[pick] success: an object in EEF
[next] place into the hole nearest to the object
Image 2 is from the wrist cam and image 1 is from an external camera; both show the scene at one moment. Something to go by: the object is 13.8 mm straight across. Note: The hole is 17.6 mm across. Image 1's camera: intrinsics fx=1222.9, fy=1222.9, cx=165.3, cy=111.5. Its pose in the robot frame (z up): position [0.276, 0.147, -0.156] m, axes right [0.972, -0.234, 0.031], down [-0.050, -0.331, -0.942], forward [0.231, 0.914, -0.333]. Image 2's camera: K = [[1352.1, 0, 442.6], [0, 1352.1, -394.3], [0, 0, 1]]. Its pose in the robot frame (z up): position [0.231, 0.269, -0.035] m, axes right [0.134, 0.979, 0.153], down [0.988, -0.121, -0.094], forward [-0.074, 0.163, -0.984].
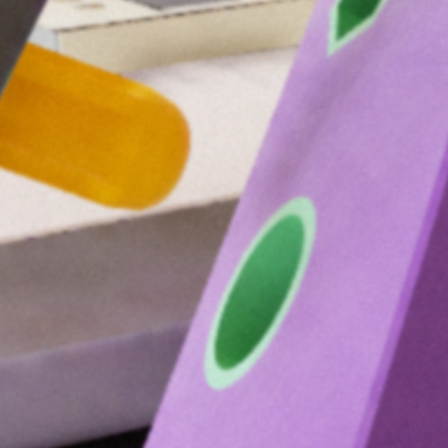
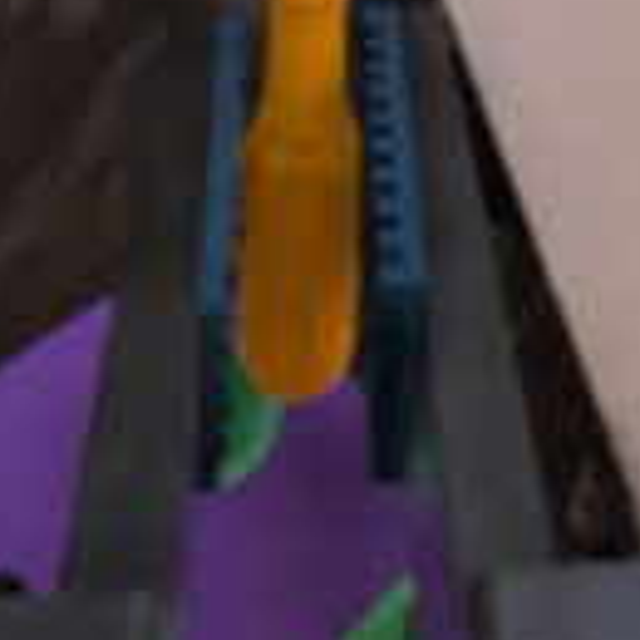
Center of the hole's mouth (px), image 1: (258, 290)
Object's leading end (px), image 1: (179, 165)
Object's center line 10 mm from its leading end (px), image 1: (93, 134)
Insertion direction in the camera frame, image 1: [0.87, 0.46, 0.18]
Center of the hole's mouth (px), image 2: (194, 408)
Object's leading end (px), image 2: (295, 374)
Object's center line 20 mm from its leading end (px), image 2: (300, 235)
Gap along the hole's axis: 11.5 mm
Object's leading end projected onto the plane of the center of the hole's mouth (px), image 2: (285, 441)
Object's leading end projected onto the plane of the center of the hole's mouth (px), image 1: (269, 212)
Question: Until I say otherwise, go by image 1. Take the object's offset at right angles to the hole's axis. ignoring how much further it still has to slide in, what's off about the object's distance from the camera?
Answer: it's too far
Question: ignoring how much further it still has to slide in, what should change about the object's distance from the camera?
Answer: make it closer
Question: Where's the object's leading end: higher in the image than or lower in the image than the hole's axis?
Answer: Higher
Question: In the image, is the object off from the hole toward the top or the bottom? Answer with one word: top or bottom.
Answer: top
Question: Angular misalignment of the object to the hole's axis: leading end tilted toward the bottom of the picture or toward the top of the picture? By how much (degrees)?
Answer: 8° up
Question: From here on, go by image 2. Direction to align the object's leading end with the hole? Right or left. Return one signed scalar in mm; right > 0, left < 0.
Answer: -11.7
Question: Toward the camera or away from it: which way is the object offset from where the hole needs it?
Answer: Toward
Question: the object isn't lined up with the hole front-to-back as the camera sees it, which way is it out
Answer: forward, toward the camera
